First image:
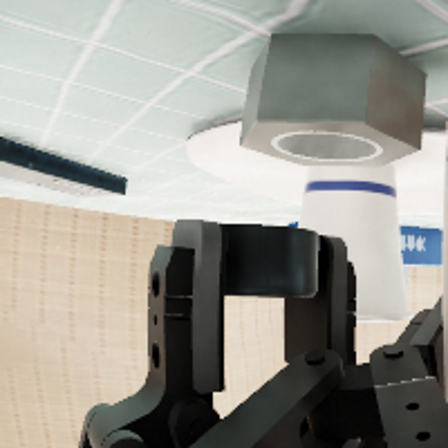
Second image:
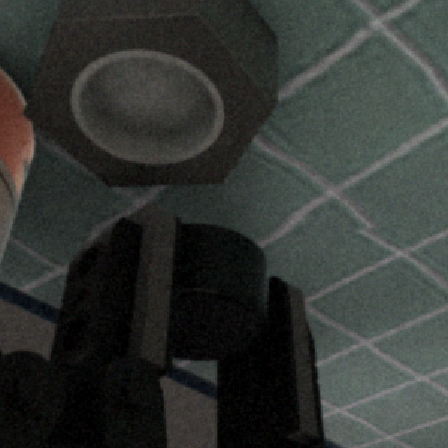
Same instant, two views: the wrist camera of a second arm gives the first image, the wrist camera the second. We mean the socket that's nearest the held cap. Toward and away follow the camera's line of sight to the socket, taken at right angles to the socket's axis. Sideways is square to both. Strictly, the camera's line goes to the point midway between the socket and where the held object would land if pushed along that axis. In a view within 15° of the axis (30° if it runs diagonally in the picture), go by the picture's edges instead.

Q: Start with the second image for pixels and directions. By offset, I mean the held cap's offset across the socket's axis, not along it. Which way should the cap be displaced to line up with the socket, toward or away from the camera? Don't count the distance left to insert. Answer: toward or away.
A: toward
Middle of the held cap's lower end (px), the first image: [262, 230]
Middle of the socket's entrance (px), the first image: [326, 147]
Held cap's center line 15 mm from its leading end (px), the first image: [260, 289]
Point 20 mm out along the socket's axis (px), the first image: [322, 213]
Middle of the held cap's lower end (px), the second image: [200, 265]
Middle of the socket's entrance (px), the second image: [147, 111]
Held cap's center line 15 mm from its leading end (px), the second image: [195, 323]
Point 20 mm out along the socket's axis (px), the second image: [136, 175]
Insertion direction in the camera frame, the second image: [0.04, -0.74, 0.67]
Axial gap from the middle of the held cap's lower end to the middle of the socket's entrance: 27 mm
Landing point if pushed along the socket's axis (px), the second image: [208, 176]
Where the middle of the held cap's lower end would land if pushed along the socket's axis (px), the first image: [271, 125]
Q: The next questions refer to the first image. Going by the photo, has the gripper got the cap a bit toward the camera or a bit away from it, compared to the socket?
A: A bit toward the camera, 18 mm.
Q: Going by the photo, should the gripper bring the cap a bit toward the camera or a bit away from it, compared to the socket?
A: A bit away from the camera, 18 mm.
